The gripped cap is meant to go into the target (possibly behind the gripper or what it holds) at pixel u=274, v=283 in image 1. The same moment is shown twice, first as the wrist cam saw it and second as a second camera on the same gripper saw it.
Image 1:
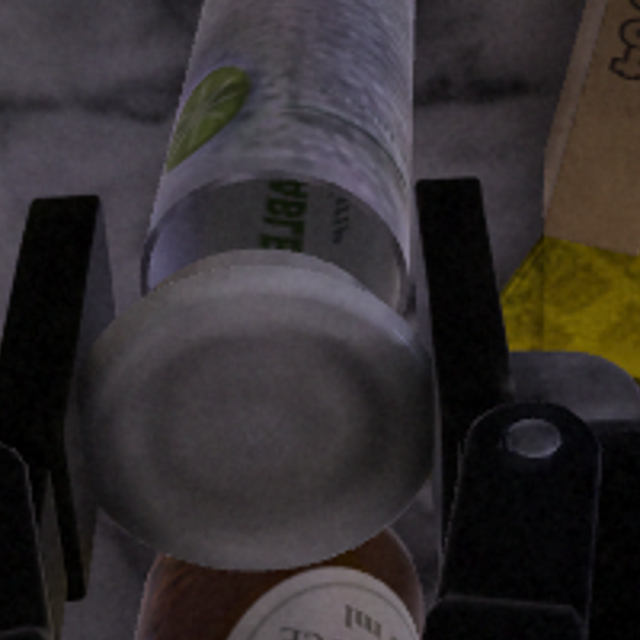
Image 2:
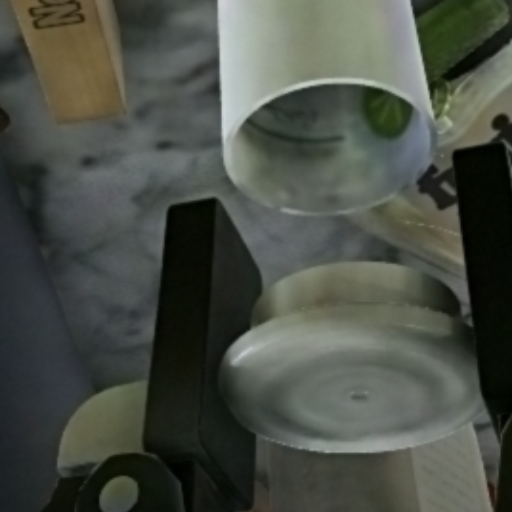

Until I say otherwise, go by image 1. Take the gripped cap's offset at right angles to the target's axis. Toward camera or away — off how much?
6.9 mm toward the camera.
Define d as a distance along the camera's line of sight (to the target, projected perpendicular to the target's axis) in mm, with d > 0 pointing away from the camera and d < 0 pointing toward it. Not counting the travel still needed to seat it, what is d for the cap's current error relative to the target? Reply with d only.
-6.9
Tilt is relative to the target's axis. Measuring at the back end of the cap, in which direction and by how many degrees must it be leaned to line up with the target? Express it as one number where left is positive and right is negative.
+4°
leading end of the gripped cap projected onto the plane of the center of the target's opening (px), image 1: [277, 231]
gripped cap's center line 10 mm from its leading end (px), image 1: [258, 429]
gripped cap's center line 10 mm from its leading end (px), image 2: [359, 389]
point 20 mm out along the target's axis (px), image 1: [258, 399]
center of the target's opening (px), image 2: [331, 151]
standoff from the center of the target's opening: 22.9 mm
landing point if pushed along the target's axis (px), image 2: [339, 181]
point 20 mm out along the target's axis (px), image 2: [345, 272]
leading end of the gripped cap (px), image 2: [356, 319]
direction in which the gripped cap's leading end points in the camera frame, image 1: [-0.09, -0.46, 0.88]
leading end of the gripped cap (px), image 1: [259, 363]
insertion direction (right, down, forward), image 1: [-0.02, -0.45, 0.89]
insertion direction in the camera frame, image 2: [-0.10, -0.76, 0.64]
